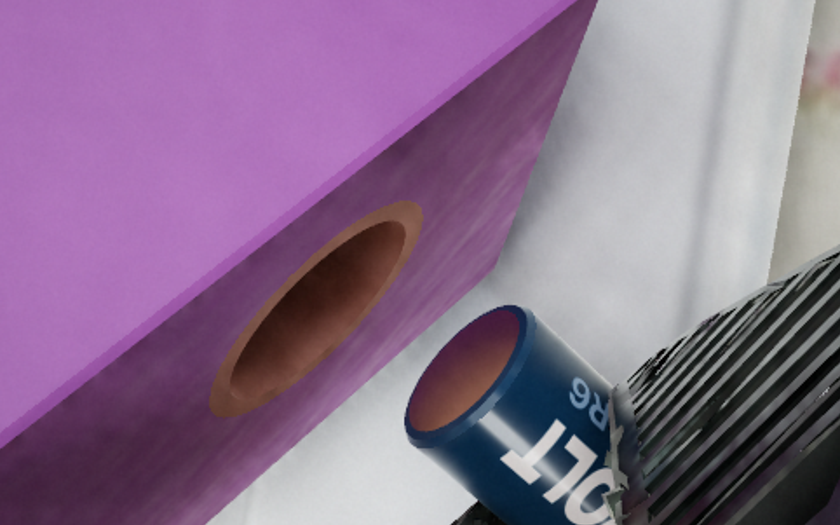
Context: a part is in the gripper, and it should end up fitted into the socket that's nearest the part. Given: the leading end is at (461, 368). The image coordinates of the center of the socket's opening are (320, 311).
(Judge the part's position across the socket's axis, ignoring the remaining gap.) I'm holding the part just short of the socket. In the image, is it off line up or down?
up

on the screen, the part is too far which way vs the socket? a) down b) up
b

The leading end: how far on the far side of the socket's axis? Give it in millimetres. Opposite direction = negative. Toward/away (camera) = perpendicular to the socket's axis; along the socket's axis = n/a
3

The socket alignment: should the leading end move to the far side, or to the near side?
near side

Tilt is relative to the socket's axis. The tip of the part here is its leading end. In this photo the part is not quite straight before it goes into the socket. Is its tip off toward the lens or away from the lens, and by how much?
Toward the lens, 33°

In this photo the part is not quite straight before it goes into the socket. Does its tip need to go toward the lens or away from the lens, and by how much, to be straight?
Away from the lens, 33°

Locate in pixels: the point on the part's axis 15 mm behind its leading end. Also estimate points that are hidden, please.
(587, 480)

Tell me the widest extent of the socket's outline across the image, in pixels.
240 px

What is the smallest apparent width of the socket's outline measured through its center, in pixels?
68 px

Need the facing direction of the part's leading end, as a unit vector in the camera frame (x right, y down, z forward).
[-0.70, -0.63, -0.34]

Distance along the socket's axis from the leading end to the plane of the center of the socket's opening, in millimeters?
11 mm

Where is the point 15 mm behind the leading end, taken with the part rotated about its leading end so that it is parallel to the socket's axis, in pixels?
(605, 505)

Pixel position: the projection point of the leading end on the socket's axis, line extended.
(417, 405)

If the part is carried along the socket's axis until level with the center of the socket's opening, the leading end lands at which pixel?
(367, 278)
